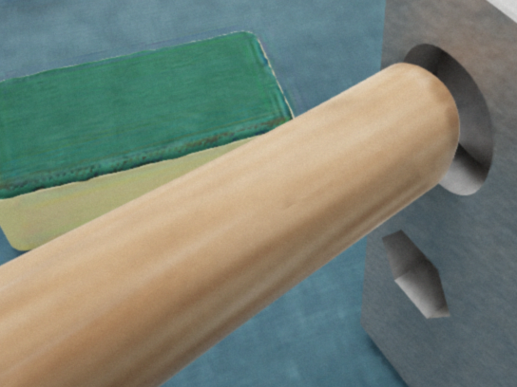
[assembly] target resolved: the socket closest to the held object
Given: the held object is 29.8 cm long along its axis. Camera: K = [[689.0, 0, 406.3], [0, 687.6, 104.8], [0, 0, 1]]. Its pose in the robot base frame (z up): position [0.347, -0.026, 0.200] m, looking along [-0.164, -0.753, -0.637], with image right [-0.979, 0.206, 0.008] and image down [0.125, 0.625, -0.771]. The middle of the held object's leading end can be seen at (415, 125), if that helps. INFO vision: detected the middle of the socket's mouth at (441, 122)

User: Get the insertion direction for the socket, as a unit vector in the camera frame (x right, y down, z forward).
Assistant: [0.78, -0.39, 0.49]

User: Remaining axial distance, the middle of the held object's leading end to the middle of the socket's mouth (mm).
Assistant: 4.2 mm

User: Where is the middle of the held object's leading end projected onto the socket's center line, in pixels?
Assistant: (424, 131)

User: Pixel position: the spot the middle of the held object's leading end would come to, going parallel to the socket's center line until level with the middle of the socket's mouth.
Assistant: (432, 116)

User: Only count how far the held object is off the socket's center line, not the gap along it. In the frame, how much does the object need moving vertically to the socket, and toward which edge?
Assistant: 1.9 mm, toward the bottom edge

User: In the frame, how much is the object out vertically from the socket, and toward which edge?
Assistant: 1.9 mm, toward the top edge

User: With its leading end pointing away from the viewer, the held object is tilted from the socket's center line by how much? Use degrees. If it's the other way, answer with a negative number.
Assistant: 16

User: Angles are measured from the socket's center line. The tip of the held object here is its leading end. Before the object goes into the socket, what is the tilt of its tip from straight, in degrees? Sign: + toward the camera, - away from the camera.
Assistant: -16°

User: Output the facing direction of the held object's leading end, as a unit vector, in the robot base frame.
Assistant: [-0.75, -0.63, -0.18]

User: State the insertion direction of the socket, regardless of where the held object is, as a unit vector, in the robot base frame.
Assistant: [-0.89, -0.45, 0.00]

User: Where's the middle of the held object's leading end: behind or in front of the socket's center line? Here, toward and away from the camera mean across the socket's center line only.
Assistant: Behind

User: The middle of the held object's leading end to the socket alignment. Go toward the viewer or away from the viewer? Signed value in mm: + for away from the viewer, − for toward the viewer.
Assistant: -1.9
